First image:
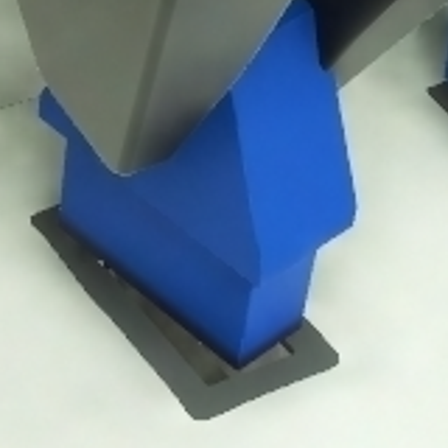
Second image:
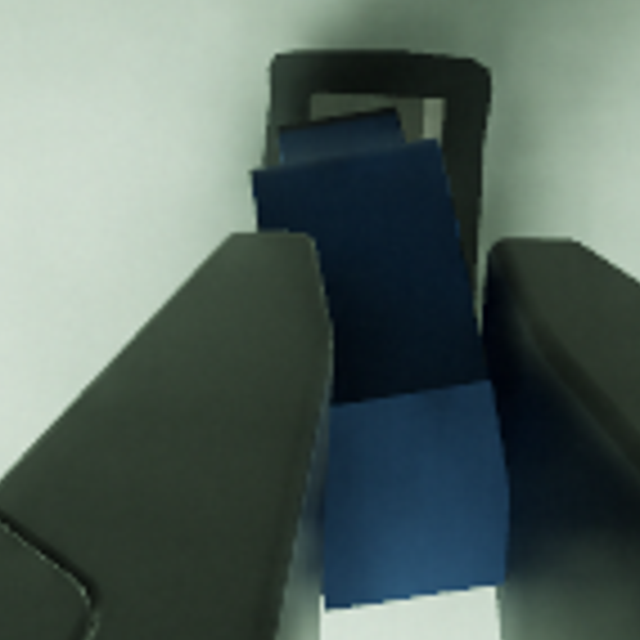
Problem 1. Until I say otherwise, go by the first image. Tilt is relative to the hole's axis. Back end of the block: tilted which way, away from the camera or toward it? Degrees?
Toward the camera, 4°

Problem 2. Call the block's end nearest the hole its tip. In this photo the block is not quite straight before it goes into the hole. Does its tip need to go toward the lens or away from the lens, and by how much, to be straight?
Toward the lens, 4°

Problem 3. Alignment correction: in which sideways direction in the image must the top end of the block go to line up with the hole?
Left

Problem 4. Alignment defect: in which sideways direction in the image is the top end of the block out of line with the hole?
Right

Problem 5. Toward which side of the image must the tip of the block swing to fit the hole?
Right

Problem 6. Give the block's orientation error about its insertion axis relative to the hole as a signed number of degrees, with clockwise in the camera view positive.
-14°

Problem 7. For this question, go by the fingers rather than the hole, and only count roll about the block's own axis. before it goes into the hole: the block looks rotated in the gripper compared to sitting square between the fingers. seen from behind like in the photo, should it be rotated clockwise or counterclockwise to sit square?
clockwise
